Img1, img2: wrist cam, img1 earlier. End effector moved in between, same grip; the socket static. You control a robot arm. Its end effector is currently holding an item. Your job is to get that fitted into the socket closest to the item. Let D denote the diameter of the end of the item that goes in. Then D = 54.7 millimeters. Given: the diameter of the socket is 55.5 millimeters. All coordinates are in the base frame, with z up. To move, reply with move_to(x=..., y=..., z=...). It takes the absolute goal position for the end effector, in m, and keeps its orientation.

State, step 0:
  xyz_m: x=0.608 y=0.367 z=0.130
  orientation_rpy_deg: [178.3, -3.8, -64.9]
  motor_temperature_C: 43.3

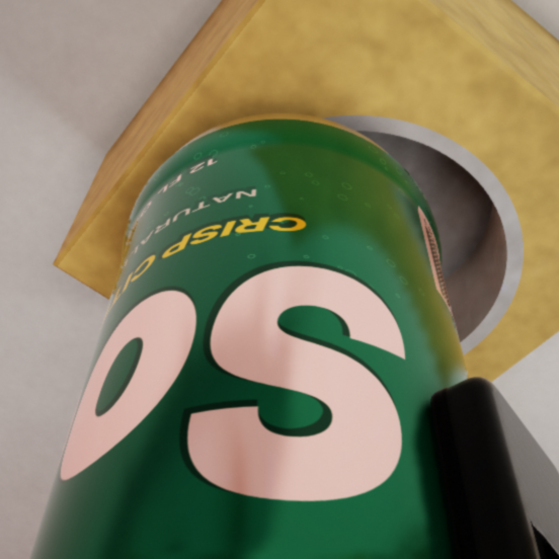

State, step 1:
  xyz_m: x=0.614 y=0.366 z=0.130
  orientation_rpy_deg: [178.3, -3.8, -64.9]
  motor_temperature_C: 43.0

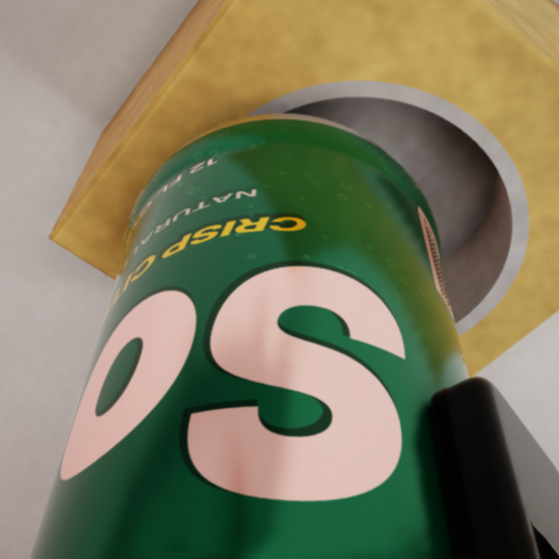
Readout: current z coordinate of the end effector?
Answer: 0.130 m

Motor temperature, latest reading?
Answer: 43.0 C

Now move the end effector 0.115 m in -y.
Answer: move_to(x=0.614, y=0.251, z=0.130)

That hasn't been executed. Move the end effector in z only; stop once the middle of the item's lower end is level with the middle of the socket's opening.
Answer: move_to(x=0.614, y=0.366, z=0.126)
